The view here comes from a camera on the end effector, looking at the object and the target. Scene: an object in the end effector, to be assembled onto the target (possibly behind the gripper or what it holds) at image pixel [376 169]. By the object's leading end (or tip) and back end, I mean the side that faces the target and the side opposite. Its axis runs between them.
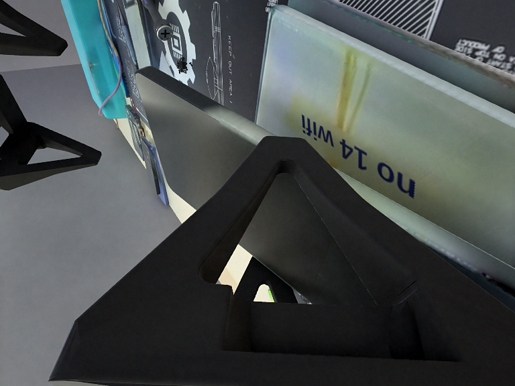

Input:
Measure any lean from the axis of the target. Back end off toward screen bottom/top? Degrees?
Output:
Toward screen bottom, 16°
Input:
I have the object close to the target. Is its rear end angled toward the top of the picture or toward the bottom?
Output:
Bottom
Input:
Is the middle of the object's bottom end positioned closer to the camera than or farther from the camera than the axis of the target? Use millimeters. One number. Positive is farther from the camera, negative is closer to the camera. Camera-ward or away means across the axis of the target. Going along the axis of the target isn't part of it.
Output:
34.4
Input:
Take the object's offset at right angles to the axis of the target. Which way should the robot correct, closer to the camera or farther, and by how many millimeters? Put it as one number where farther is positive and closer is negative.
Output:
-34.4 mm
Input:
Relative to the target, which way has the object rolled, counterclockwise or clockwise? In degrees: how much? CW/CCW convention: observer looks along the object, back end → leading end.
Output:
0°
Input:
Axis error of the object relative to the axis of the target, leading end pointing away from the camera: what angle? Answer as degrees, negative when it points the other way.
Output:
4
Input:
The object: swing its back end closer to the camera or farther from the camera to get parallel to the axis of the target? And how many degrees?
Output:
farther, 4°
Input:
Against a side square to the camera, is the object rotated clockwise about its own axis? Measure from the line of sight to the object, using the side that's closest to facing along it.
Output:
no
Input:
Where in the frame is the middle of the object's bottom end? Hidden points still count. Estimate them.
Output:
[279, 210]
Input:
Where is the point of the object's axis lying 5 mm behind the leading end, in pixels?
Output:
[272, 216]
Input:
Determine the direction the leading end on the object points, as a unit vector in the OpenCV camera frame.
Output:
[0.65, -0.55, 0.52]
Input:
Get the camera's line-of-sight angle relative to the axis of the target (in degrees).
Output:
40°
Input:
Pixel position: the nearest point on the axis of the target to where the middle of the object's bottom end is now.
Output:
[325, 192]
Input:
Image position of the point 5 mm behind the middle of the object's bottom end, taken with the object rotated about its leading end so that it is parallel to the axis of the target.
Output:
[270, 214]
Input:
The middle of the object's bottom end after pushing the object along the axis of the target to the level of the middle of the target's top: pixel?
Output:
[323, 190]
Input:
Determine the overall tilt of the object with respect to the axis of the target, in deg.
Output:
17°
